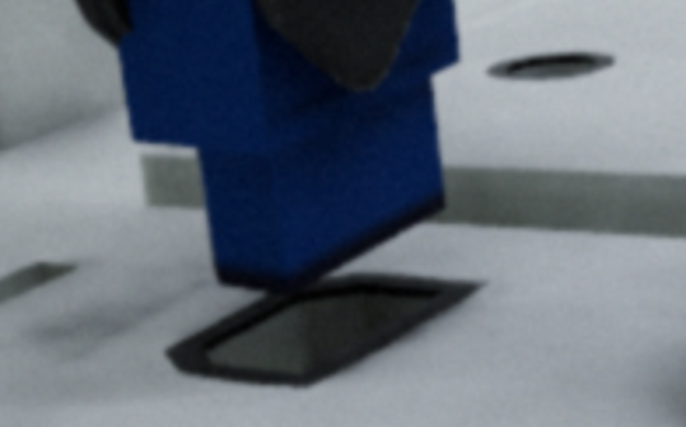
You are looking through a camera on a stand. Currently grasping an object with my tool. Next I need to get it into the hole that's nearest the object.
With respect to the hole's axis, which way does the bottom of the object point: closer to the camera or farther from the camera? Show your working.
Bottom at (316, 242)
10 mm back along its center line: (298, 102)
If it were straight, that would be at (302, 99)
The difference has a component of 2.1 px closer to the camera
At about 2.95 px/mm, that's 2.1 / 2.95 = 0.7 mm
Its back end leans asin(0.7 / 10) = 4° that way, so its bottom points farther from the camera
Answer: farther
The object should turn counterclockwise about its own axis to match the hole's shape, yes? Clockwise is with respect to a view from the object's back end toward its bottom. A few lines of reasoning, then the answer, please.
Across its bottom, its midline runs from (264, 235) to (371, 250)
Matched to the hole, that would run from (261, 237) to (374, 248)
So it's rolled about 5° clockwise
Answer: yes
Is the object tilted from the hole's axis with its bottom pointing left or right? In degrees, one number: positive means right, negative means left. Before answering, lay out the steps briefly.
Bottom at (316, 242)
10 mm back along its center line: (298, 102)
If it were straight, that would be at (302, 99)
The difference has a component of 3.9 px left
At about 15.27 px/mm, that's 3.9 / 15.27 = 0.3 mm
Its back end leans asin(0.3 / 10) = 2° that way, so its bottom points right
Answer: 2
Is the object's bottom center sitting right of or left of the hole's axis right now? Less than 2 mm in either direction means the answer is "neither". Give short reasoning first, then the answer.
Bottom at (316, 242), hole at (311, 324)
Gap along the axis ≈ 5.2 mm
Pushed straight in, it lands at (324, 315)
Its miss has a component of 13.1 px right
Scale that way ≈ 14.89 px/mm
Offset = 13.1 / 14.89 = 0.9 mm
Answer: neither
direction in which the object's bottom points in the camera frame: [0.18, 0.93, 0.32]
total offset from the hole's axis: 1.9 mm
